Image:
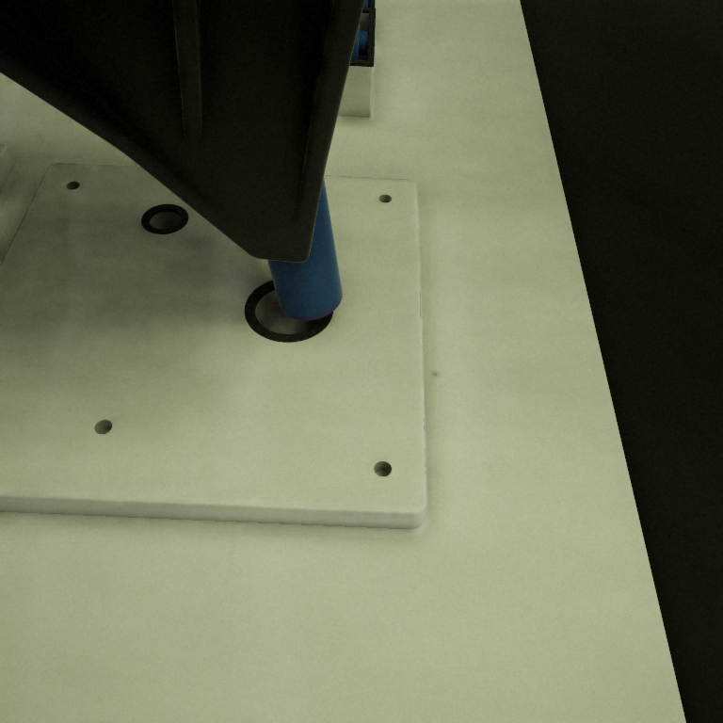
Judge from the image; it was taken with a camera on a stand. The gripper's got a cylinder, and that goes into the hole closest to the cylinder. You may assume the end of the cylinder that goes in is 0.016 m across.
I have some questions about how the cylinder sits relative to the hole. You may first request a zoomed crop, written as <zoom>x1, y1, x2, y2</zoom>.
<zoom>200, 190, 390, 380</zoom>
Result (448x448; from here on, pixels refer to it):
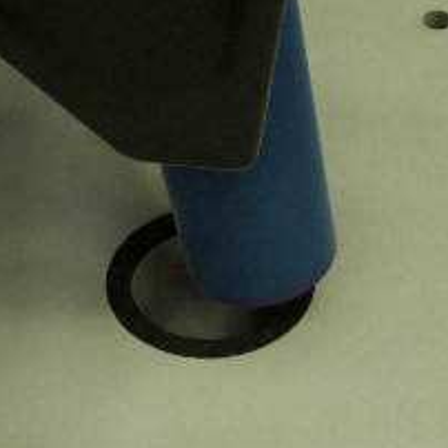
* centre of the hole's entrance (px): (210, 279)
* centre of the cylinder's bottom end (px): (262, 254)
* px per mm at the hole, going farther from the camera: 6.8
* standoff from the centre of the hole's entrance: 4.2 mm
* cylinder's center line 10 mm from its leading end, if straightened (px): (260, 184)
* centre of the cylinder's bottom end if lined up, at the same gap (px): (209, 251)
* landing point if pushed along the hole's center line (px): (262, 281)

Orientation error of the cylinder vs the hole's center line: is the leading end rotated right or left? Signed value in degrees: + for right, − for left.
7.7

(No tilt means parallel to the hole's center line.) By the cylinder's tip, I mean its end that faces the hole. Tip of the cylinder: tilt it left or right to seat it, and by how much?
Left by 7.7°

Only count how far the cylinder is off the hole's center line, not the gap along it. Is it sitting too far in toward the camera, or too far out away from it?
Too far in toward the camera

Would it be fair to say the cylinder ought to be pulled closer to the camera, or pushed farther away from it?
pushed
